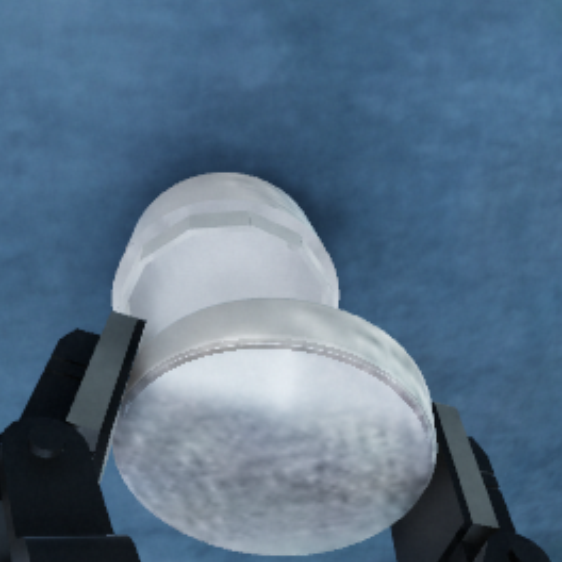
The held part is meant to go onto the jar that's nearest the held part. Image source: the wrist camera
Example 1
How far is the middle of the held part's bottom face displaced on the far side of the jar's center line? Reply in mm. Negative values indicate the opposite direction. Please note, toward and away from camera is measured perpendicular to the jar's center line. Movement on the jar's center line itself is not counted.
-3.2

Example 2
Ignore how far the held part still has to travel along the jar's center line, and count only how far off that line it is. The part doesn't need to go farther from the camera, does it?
Yes, it does.

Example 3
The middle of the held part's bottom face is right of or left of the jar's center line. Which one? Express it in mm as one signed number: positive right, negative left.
+7.7

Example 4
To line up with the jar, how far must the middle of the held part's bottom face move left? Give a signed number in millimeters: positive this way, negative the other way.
+7.7

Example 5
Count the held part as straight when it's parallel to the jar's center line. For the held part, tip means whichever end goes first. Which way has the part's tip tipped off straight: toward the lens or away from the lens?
Toward the lens, by 5°.

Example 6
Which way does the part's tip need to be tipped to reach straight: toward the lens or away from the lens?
Away from the lens, by 5°.

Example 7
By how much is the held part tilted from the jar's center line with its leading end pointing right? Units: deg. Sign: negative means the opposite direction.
+8

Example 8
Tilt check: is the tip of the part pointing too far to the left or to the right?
right

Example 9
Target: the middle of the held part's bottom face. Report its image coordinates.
(275, 419)

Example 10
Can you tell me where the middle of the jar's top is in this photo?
(227, 323)

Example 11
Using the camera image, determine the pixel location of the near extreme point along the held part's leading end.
(263, 293)

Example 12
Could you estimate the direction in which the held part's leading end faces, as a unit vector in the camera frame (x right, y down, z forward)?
[0.06, -0.60, 0.80]

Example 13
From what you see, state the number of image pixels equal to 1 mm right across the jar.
4.4

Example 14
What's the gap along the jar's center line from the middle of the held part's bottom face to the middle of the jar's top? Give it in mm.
39.0 mm

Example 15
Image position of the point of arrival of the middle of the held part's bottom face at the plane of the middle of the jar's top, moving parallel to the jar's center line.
(260, 308)

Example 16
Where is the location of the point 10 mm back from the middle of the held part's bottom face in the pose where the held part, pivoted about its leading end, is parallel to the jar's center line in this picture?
(281, 456)

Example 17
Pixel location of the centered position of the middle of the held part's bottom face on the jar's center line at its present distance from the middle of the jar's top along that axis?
(235, 436)
